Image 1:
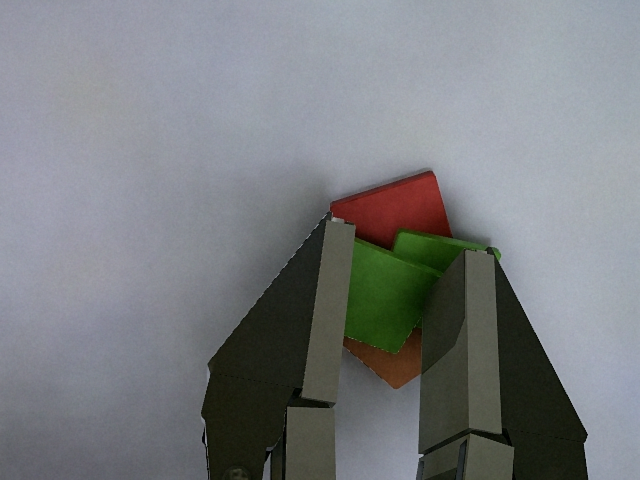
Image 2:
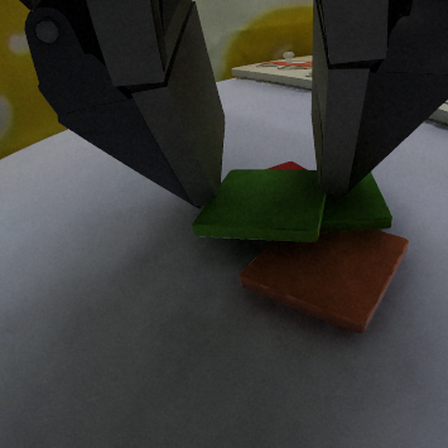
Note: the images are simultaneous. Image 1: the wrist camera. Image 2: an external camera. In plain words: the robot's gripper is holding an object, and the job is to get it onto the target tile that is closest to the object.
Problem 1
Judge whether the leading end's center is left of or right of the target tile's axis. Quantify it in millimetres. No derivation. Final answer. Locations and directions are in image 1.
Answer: left, 15.0 mm
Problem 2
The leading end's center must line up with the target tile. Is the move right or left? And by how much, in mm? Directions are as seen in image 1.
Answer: right, 15.0 mm
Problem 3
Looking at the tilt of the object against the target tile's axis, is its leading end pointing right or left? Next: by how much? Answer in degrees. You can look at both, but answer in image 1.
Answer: 0°
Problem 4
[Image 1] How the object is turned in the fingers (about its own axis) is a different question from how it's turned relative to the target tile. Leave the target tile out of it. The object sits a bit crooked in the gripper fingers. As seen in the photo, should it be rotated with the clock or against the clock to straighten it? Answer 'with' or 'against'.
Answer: against
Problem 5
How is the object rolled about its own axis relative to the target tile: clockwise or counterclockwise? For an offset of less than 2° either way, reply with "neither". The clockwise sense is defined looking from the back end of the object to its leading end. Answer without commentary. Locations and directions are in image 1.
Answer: clockwise
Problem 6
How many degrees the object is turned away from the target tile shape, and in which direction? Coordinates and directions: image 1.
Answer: 11° clockwise
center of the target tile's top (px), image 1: (434, 287)
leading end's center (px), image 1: (373, 294)
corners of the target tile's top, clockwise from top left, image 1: (399, 231), (503, 253), (465, 337), (369, 318)
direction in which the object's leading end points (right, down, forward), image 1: [0.02, -0.48, 0.88]
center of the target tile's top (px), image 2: (327, 191)
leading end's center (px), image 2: (267, 205)
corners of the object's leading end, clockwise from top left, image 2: (232, 179), (329, 180), (317, 243), (193, 237)
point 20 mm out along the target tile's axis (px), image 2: (326, 110)
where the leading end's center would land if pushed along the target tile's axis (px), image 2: (267, 206)
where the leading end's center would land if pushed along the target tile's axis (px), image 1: (373, 293)
